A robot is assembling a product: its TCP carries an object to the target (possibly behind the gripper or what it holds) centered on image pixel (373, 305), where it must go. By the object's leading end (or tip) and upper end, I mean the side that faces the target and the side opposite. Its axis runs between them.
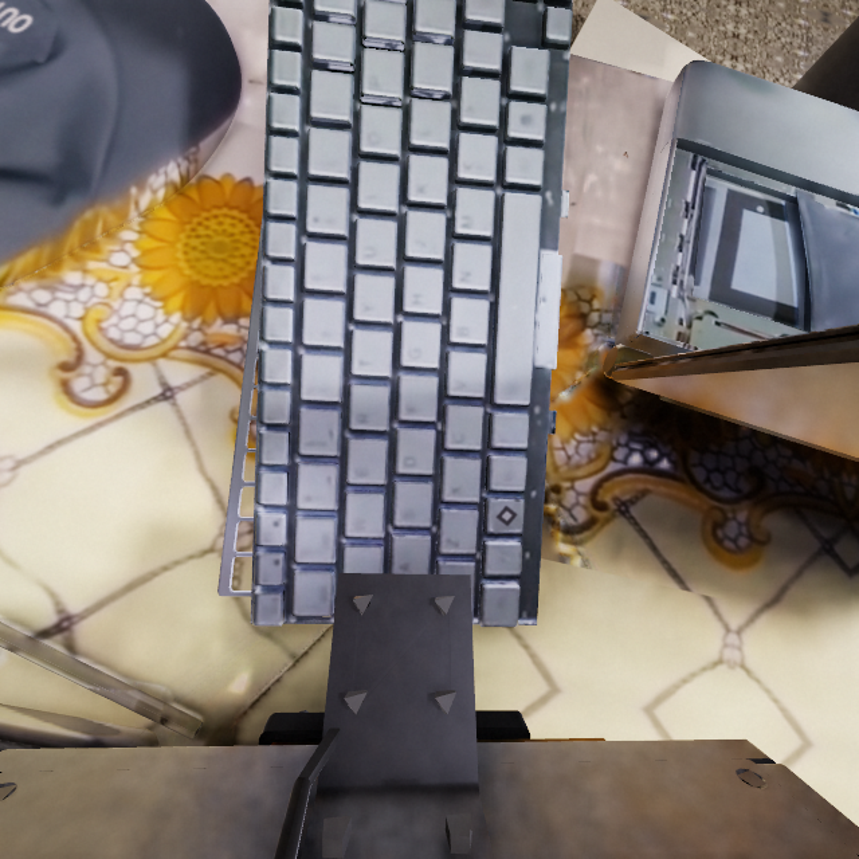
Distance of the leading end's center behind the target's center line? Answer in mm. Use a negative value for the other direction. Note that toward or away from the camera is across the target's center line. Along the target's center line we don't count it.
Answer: -13.0
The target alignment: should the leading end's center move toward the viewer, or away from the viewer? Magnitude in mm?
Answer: away, 13.0 mm
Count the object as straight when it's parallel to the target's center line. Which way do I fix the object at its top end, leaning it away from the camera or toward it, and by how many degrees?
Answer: Away from the camera, 14°
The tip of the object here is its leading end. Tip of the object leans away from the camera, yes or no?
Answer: Yes
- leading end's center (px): [417, 277]
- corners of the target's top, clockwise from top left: [278, 73], [486, 95], [492, 598], [215, 597]
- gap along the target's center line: 44.7 mm
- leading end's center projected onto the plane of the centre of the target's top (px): [411, 331]
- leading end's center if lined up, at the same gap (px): [366, 244]
